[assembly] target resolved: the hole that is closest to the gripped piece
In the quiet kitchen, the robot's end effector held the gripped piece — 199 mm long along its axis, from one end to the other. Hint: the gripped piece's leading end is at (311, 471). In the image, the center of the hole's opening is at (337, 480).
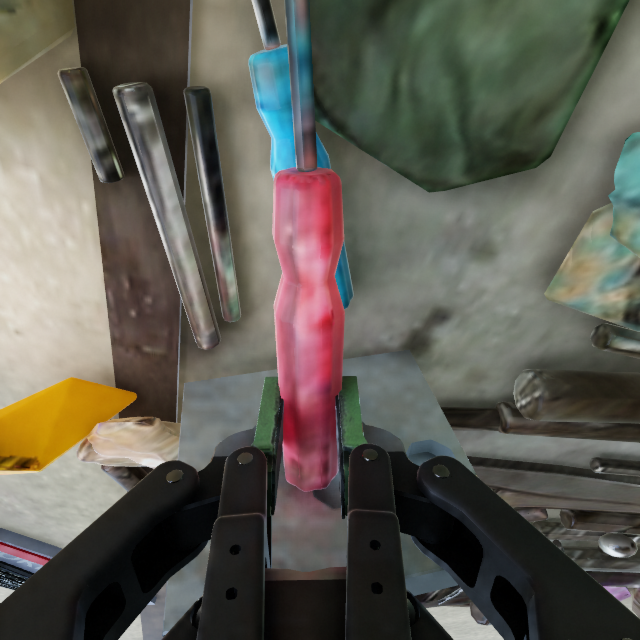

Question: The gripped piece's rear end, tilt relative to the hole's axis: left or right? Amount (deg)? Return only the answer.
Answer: 0°
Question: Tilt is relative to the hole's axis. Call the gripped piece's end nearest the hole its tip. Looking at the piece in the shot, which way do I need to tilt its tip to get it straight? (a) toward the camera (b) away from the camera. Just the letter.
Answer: b
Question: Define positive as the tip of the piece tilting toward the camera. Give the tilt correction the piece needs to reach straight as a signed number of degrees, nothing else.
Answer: -8
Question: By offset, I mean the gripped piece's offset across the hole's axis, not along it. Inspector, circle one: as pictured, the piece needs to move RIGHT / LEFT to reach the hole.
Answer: Right
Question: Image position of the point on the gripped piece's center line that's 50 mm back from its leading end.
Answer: (308, 380)
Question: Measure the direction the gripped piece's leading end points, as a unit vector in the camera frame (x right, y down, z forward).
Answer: [0.01, 0.86, 0.51]
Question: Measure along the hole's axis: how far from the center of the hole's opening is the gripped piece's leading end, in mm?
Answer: 8 mm
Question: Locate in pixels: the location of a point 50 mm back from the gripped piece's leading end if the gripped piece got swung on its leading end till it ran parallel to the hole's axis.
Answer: (307, 395)
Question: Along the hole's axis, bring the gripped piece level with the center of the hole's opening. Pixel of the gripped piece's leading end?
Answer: (311, 480)
